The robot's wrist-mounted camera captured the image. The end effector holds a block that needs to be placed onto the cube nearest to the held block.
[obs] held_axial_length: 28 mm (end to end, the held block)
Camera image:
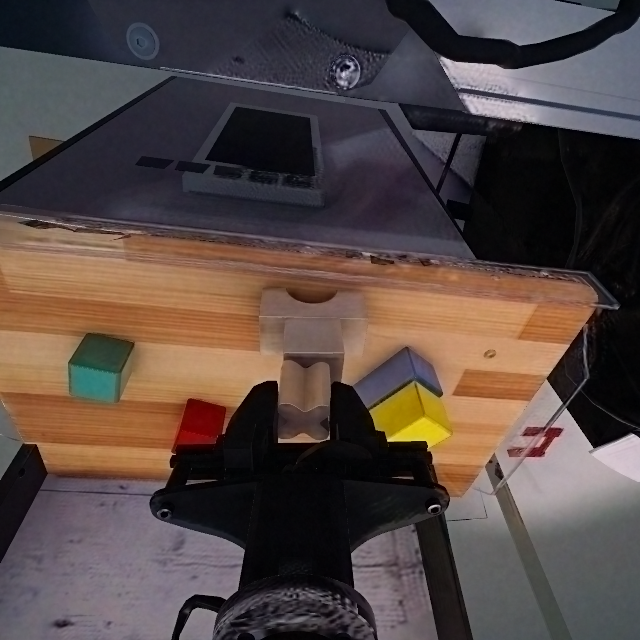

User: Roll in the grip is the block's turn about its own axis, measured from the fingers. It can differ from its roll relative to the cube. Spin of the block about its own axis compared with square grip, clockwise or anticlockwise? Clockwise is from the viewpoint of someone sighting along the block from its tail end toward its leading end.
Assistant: clockwise
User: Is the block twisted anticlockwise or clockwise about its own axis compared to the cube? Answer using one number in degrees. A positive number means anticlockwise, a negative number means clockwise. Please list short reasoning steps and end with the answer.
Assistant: Across its leading end, its midline runs from (280, 377) to (328, 379)
Matched to the cube, that would run from (280, 378) to (328, 379)
So it's rolled about 1° clockwise
So: -1
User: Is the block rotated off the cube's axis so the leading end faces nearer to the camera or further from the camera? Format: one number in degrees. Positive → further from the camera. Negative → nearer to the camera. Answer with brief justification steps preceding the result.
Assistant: Leading end at (304, 378)
20 mm back along its center line: (304, 409)
If it were straight, that would be at (304, 410)
The difference has a component of 1.0 px nearer to the camera
At about 1.4 px/mm, that's 1.0 / 1.4 = 0.7 mm
Its tail end leans asin(0.7 / 20) = 2° that way, so its leading end points further from the camera
So: 2
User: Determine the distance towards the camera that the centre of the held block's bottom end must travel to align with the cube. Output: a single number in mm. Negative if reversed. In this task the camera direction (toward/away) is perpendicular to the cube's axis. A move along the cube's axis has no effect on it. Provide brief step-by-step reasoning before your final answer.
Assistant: Leading end at (304, 378), cube at (313, 374)
Gap along the axis ≈ 3.3 mm
Pushed straight on, it lands at (304, 373)
Its miss has a component of 0.5 px nearer to the camera
Scale that way ≈ 1.38 px/mm
Offset = 0.5 / 1.38 = 0.4 mm
So: -0.4
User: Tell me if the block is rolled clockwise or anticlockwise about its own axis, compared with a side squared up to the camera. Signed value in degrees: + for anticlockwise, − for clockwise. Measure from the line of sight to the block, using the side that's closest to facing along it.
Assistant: -2
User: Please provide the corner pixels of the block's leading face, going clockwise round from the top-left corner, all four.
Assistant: (281, 359), (330, 361), (326, 396), (280, 394)
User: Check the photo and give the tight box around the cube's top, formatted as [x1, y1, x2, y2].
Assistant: [282, 352, 345, 393]
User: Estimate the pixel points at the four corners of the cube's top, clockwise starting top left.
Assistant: (282, 352), (345, 353), (340, 393), (283, 393)
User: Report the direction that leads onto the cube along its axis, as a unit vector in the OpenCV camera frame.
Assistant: [-0.04, -0.62, 0.78]
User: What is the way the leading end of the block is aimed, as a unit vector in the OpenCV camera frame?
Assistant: [-0.02, -0.59, 0.81]
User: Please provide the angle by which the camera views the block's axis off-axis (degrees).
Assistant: 44
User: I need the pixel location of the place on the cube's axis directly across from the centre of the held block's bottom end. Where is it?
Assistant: (313, 378)
